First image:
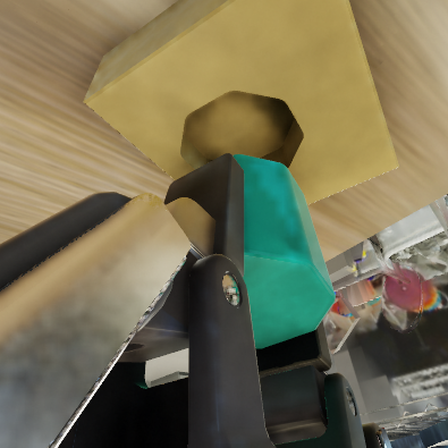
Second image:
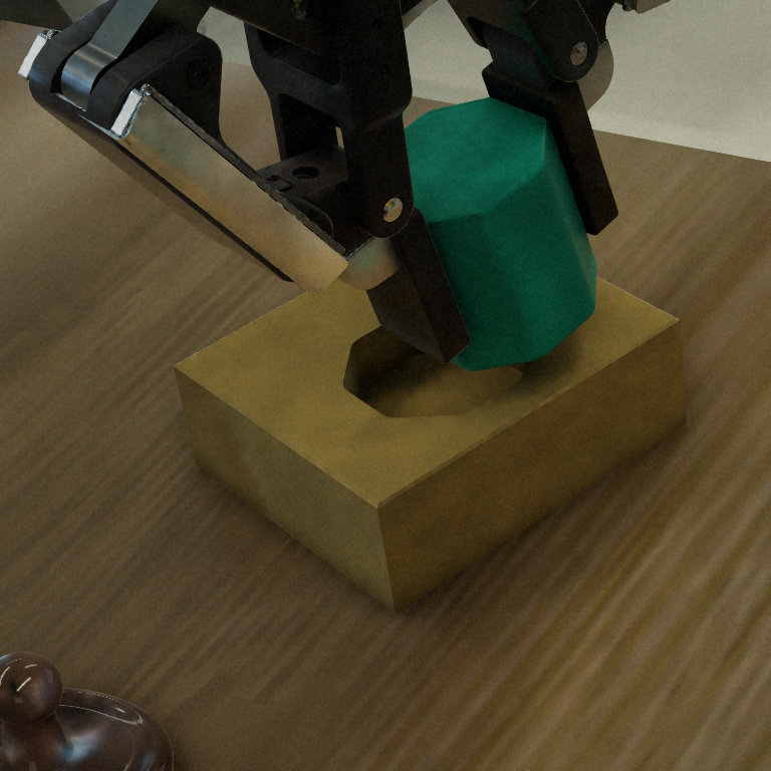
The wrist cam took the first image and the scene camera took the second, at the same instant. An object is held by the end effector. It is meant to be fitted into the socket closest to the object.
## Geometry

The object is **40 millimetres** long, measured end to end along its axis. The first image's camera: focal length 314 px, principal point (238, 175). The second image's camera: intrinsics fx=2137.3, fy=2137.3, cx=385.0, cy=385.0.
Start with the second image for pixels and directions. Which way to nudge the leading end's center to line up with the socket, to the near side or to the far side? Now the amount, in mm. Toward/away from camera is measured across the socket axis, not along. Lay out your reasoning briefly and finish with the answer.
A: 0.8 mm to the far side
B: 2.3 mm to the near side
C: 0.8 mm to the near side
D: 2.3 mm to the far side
The second image: leading end at (510, 304), socket at (435, 360)
The first image: leading end at (246, 202), socket at (242, 145)
Let g be the gap along the axis, d the offset away from the second image's camera, and s the offset to the right in the second image
s ≈ 17.2 mm
In the second image it looks 9.3 mm out along the axis: 0.81 g + 0.58 d - 0.01 s = 9.3
In the first image it looks -1.6 mm across the axis (right is positive): 0.97 d - 0.22 s = -1.6
Solving: g = 10.1 mm, d = 2.3 mm
=> B
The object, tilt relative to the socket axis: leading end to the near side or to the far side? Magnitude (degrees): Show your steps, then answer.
If it were straight, the object would be seen about 56° from end-on
It's seen about 50° from end-on
Its tail end leans 56 - 50 = 6° to the near side, so its leading end points to the far side
=> far side, 6°
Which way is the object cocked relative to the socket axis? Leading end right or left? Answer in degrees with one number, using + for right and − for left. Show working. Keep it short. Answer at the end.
Leading end at (510, 304)
30 mm back along its center line: (469, 196)
If it were straight, that would be at (496, 182)
The difference has a component of 28.0 px left
At about 5.0 px/mm, that's 28.0 / 5.0 = 5.6 mm
Its tail end leans asin(5.6 / 30) = 11° that way, so its leading end points right
=> 11
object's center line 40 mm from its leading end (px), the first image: (251, 309)
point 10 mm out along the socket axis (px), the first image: (245, 166)
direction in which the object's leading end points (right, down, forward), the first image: [-0.01, -0.57, 0.82]
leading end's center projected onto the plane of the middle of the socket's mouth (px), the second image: (515, 343)
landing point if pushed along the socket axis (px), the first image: (243, 181)
